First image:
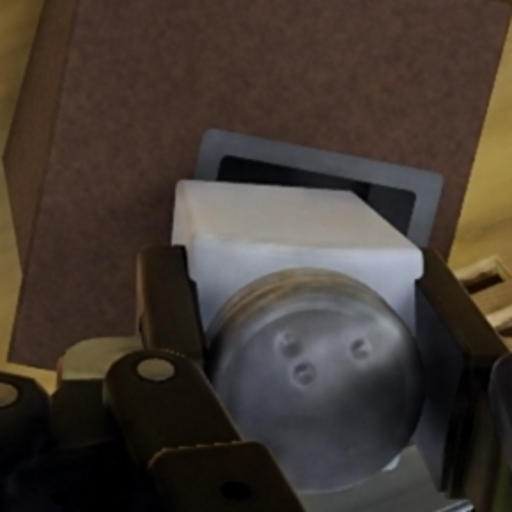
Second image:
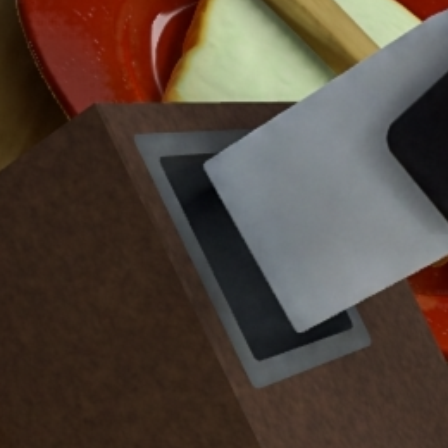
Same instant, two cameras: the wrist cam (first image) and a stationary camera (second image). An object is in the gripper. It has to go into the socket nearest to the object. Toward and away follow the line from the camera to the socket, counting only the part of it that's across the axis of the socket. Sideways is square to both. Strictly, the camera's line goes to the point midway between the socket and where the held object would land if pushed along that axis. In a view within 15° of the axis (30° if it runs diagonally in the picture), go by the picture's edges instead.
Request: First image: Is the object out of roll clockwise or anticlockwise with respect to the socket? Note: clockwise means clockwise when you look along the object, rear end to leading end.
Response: anticlockwise

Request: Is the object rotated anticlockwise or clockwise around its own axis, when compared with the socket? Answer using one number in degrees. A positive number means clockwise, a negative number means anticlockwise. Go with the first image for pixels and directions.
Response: -7.3

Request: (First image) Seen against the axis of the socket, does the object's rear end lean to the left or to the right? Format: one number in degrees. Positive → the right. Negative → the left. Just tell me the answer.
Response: -0.5

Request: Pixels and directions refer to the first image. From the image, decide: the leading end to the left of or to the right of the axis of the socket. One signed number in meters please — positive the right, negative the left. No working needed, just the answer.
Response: -0.0069

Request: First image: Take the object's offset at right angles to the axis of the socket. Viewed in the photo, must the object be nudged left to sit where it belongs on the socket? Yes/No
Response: No

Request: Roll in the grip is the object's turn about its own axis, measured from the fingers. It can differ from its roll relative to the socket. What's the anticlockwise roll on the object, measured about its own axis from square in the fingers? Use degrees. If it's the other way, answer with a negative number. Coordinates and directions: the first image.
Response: -2.4

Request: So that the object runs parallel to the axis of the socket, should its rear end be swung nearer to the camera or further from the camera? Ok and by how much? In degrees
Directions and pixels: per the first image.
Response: further, 0.3 deg
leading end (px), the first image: (257, 272)
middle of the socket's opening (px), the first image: (297, 269)
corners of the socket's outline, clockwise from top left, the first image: (221, 153), (417, 191), (370, 381), (180, 345)
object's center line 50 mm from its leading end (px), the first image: (296, 354)
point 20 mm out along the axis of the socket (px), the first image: (315, 296)
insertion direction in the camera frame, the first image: [0.02, -0.17, 0.99]
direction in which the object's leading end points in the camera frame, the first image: [0.03, -0.17, 0.98]
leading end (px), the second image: (288, 232)
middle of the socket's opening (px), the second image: (263, 248)
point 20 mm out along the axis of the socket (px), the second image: (347, 199)
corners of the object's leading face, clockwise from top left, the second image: (199, 164), (280, 137), (365, 290), (296, 336)
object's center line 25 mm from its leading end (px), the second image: (394, 169)
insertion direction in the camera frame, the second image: [-0.79, 0.36, 0.49]
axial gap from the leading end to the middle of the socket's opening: 0.0020 m
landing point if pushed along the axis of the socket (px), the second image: (280, 236)
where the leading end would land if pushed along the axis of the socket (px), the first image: (255, 269)

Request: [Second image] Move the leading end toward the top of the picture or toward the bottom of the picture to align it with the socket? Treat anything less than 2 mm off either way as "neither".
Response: neither
